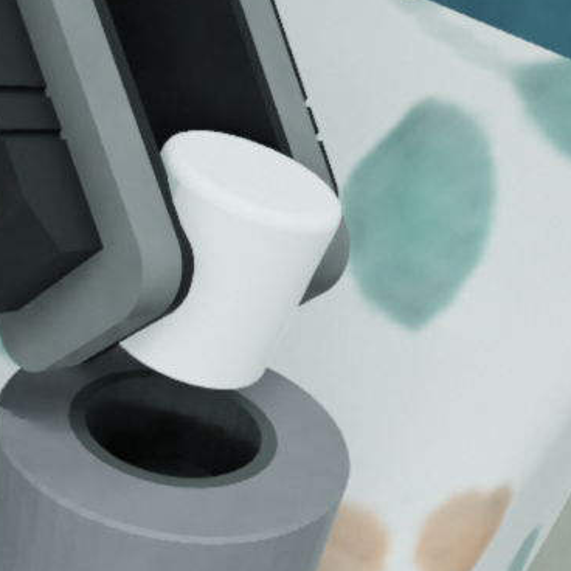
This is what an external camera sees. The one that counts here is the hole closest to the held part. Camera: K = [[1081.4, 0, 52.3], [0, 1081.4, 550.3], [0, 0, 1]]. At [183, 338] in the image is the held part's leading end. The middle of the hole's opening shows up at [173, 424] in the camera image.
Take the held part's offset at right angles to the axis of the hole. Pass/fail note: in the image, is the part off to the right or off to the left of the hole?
Off to the left

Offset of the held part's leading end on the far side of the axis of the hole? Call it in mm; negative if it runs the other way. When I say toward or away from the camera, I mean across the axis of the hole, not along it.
-2

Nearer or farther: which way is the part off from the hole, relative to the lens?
Nearer

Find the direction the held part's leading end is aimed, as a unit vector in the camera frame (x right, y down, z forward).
[-0.29, 0.71, 0.64]

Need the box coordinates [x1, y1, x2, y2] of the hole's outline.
[84, 377, 261, 478]

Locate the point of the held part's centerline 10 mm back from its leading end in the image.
[221, 252]

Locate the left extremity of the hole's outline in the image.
[85, 407]

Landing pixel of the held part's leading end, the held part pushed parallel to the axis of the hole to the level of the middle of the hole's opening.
[164, 430]

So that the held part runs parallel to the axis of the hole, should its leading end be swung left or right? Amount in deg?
11° right

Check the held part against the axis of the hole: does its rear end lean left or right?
Right

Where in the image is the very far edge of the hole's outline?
[182, 379]
